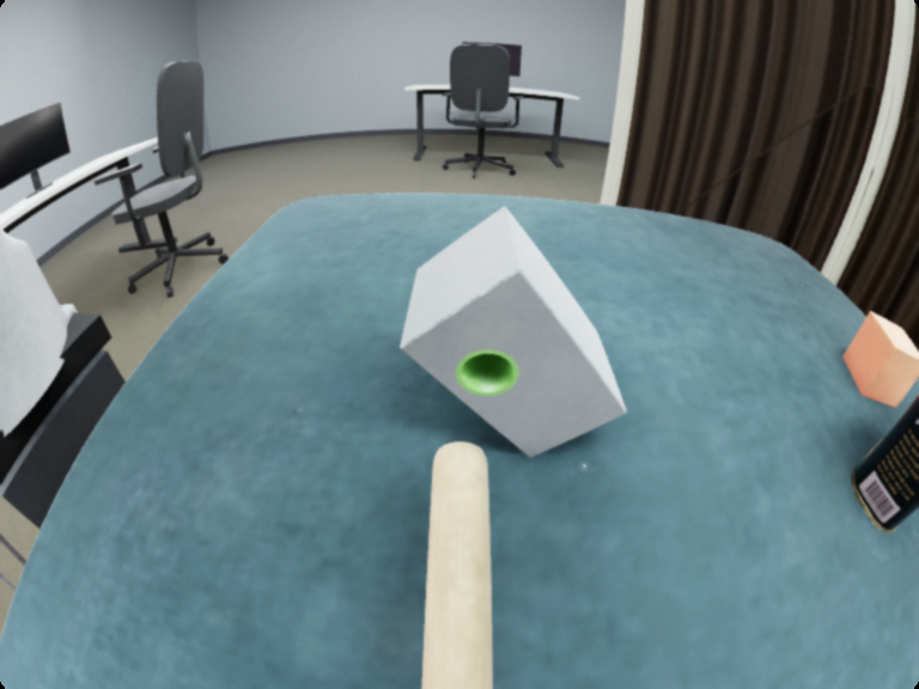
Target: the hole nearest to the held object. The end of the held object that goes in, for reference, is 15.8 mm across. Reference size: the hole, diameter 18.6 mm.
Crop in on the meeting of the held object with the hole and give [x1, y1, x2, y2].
[270, 330, 590, 650]
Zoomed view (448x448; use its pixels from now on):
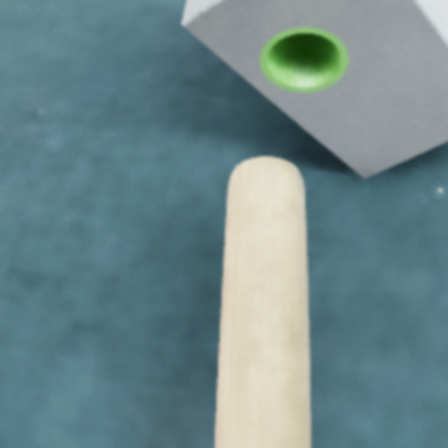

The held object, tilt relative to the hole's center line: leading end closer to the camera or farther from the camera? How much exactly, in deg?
Farther, 1°

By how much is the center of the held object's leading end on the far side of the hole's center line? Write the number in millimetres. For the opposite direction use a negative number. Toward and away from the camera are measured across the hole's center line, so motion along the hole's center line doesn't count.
1.2

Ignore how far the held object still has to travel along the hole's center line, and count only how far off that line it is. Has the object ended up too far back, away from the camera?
Yes
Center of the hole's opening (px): [304, 61]
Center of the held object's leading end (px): [266, 171]
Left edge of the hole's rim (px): [266, 62]
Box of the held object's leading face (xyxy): [233, 150, 300, 189]
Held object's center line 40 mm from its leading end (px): [262, 357]
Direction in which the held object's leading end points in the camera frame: [0.02, -0.62, 0.78]
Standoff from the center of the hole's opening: 31.5 mm
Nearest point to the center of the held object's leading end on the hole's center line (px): [308, 167]
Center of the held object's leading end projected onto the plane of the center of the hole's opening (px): [269, 65]
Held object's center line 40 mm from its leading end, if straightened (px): [261, 358]
